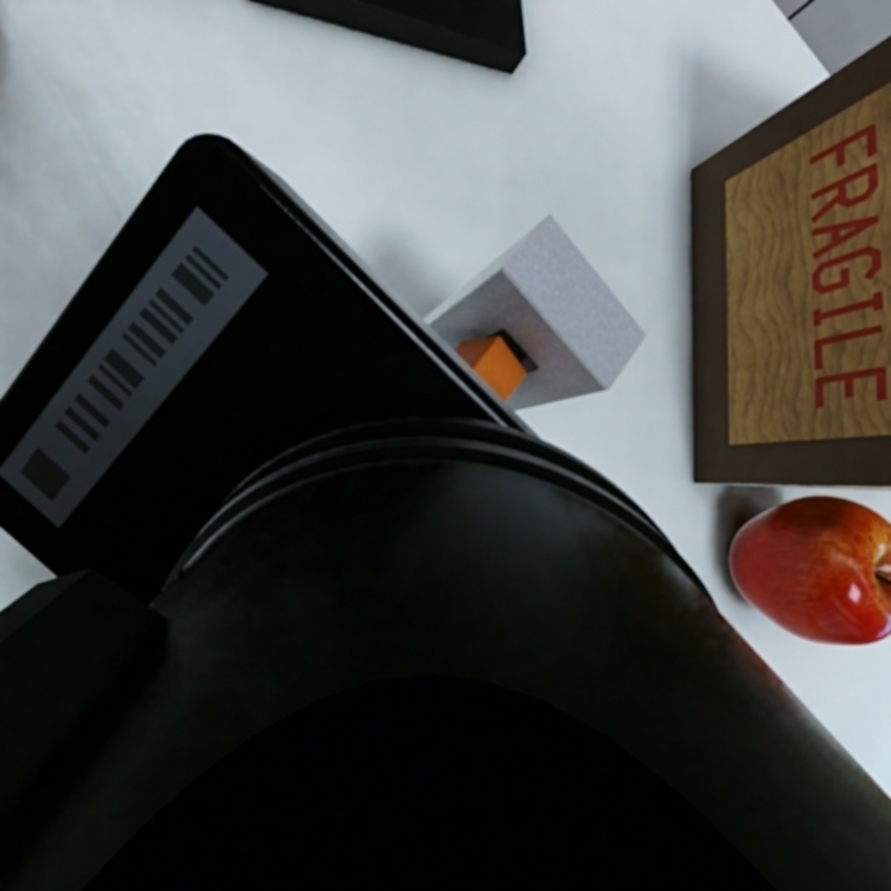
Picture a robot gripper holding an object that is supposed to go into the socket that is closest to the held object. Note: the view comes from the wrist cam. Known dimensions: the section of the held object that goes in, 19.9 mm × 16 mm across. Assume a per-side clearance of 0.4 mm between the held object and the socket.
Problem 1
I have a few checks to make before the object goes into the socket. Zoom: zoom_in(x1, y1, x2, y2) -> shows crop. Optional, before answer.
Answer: zoom_in(430, 290, 570, 430)
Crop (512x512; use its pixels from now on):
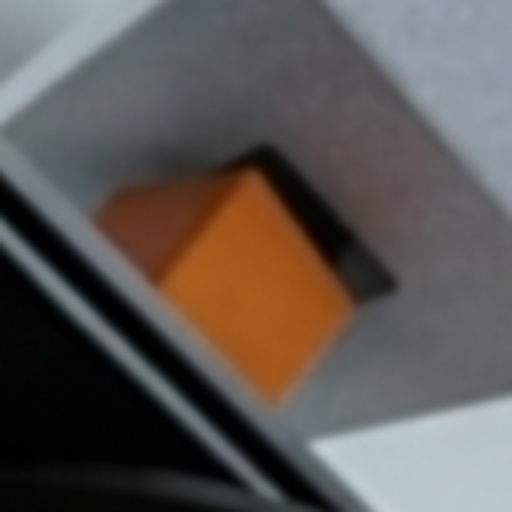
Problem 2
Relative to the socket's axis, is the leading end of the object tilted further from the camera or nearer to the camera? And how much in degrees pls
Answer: 2 degrees nearer
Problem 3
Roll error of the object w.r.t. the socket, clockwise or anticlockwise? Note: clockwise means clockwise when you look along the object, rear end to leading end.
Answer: Clockwise
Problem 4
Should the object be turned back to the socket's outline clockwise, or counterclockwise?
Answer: counterclockwise
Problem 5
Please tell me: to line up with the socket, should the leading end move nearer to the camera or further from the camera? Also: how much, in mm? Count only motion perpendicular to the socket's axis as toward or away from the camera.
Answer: 0.5 mm further
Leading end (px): (237, 242)
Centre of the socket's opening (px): (272, 244)
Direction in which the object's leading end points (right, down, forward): [0.60, -0.75, 0.28]
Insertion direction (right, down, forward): [0.59, -0.74, 0.31]
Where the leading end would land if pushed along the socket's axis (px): (252, 223)
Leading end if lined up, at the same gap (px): (257, 262)
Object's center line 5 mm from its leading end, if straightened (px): (204, 282)
